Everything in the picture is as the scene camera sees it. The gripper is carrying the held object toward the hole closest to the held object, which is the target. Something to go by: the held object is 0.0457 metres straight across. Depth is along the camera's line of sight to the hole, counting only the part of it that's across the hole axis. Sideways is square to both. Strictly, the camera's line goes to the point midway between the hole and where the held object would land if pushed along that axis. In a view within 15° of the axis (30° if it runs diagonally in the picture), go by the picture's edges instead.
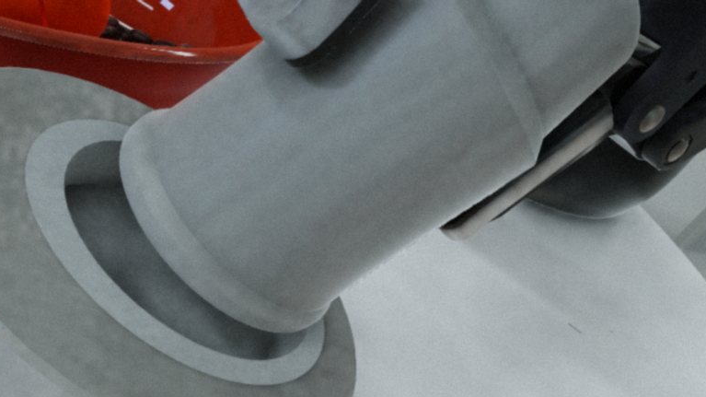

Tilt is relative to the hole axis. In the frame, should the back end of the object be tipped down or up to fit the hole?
up

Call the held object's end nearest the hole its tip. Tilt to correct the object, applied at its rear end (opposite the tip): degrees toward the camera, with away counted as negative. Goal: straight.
-3.9°

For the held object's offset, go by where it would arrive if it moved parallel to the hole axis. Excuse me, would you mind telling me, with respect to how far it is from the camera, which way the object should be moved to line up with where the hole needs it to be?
Nearer the camera

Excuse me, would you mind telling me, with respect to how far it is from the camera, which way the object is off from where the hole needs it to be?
Too far from the camera

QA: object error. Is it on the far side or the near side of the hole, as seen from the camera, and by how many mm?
Far side, 6.3 mm
